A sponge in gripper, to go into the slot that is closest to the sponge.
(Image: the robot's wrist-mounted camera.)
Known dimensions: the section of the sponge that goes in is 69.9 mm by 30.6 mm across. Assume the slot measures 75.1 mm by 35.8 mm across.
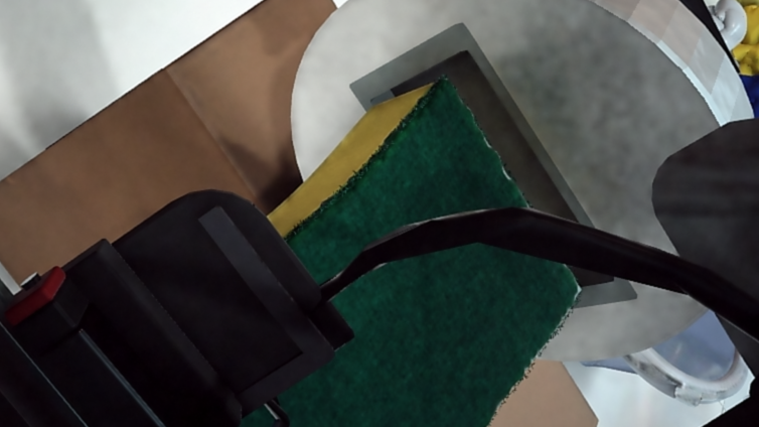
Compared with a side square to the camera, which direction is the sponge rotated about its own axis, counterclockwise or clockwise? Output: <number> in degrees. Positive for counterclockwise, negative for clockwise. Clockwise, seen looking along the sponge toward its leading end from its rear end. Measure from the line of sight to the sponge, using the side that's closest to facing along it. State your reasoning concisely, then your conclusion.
Across its leading end, its midline runs from (409, 85) to (543, 291)
Square to the camera, that would run from (380, 111) to (582, 277)
So it's rolled about 26° clockwise
Answer: -26
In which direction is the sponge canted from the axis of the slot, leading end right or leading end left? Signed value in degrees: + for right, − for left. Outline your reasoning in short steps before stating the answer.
Leading end at (478, 191)
50 mm back along its center line: (373, 316)
If it were straight, that would be at (398, 315)
The difference has a component of 21.4 px left
At about 4.43 px/mm, that's 21.4 / 4.43 = 4.8 mm
Its rear end leans asin(4.8 / 50) = 6° that way, so its leading end points right
Answer: 6
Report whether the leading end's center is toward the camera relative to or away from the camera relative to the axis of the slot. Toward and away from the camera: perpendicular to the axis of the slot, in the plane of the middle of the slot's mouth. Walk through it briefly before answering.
Leading end at (478, 191), slot at (488, 186)
Gap along the axis ≈ 4.9 mm
Pushed straight in, it lands at (485, 181)
Its miss has a component of 2.2 px toward the camera
Scale that way ≈ 2.79 px/mm
Offset = 2.2 / 2.79 = 0.8 mm
Answer: toward
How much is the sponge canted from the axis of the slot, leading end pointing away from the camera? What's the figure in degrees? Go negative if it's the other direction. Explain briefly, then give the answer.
If it were straight, the sponge would be seen about 42° from end-on
It's seen about 49° from end-on
Its rear end leans 49 - 42 = 7° away from the camera, so its leading end points toward the camera
Answer: -7
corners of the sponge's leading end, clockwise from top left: (373, 100), (450, 69), (588, 287), (502, 295)
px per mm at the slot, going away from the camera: 2.8
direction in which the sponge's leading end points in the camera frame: [0.60, -0.55, 0.58]
